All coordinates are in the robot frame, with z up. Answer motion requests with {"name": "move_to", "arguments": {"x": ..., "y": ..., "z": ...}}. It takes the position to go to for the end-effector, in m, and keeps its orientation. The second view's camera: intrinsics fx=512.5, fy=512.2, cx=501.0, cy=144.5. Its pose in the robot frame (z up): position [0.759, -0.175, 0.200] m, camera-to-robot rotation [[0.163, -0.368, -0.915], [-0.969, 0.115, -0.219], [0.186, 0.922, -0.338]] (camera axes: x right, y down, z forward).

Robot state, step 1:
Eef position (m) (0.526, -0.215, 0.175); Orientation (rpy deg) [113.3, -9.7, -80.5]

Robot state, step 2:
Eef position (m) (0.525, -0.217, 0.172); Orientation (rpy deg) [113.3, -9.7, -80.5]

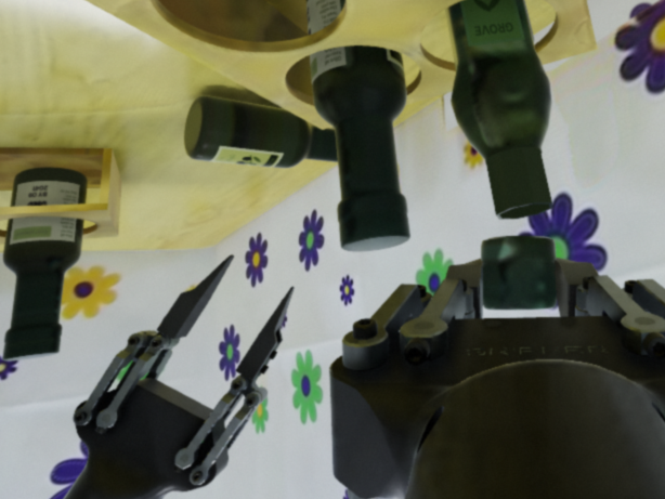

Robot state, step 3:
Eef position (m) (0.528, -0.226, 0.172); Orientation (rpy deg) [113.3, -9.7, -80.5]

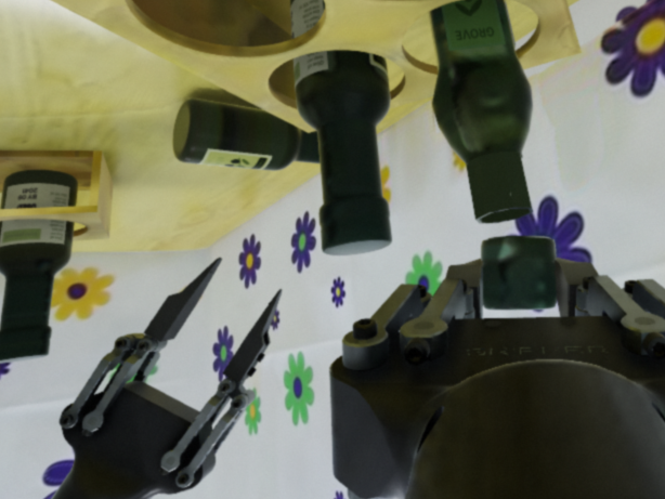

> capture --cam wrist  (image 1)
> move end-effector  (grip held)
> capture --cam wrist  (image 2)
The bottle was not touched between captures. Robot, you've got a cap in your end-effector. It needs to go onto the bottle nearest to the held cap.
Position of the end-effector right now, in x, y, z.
(0.528, -0.226, 0.172)

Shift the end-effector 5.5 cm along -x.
{"name": "move_to", "arguments": {"x": 0.473, "y": -0.226, "z": 0.172}}
